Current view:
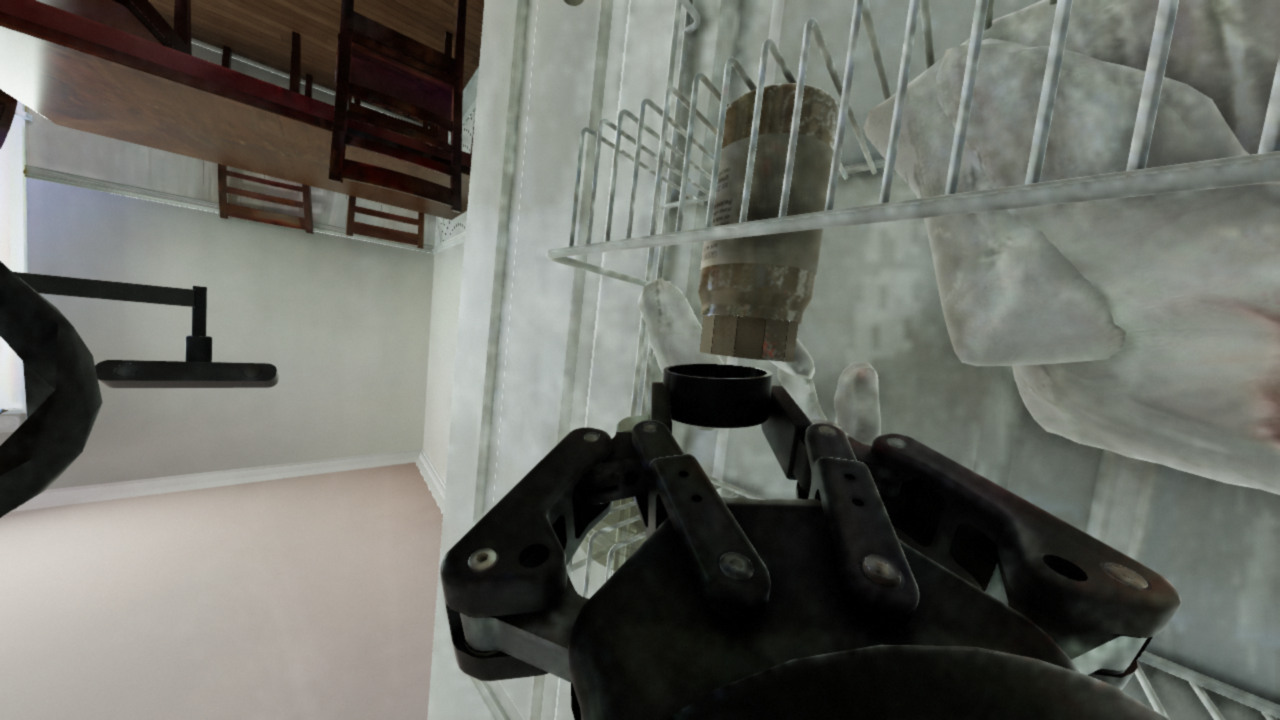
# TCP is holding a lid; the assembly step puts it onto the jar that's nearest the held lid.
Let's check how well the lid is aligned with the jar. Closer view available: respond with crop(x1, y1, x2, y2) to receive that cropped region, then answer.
crop(570, 160, 860, 450)
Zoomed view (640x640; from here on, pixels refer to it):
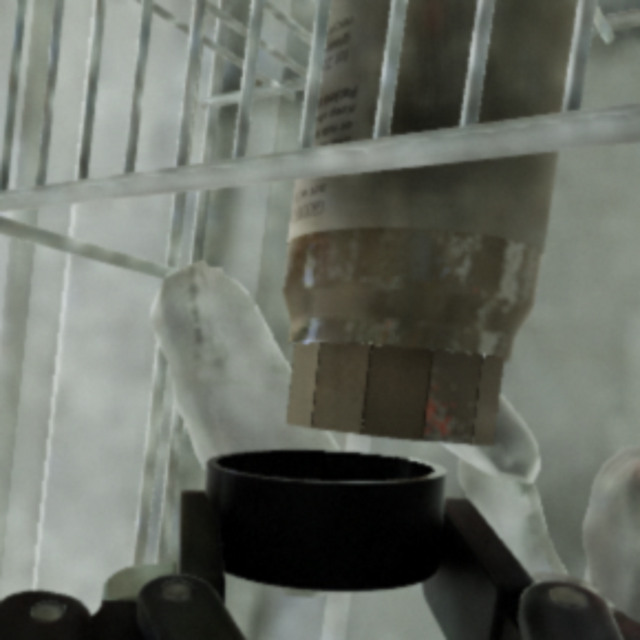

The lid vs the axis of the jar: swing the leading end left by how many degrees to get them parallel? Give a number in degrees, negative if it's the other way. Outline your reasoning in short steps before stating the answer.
Leading end at (322, 464)
10 mm back along its center line: (321, 515)
If it were straight, that would be at (316, 515)
The difference has a component of 4.1 px right
At about 5.31 px/mm, that's 4.1 / 5.31 = 0.8 mm
Its rear end leans asin(0.8 / 10) = 5° that way, so its leading end points left
So: -5

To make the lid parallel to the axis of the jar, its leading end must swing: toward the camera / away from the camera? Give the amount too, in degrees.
Away, 4°
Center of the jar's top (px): (385, 434)
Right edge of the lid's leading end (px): (446, 469)
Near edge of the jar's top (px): (389, 439)
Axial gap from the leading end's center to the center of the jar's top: 6.7 mm
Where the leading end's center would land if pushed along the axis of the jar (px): (326, 429)
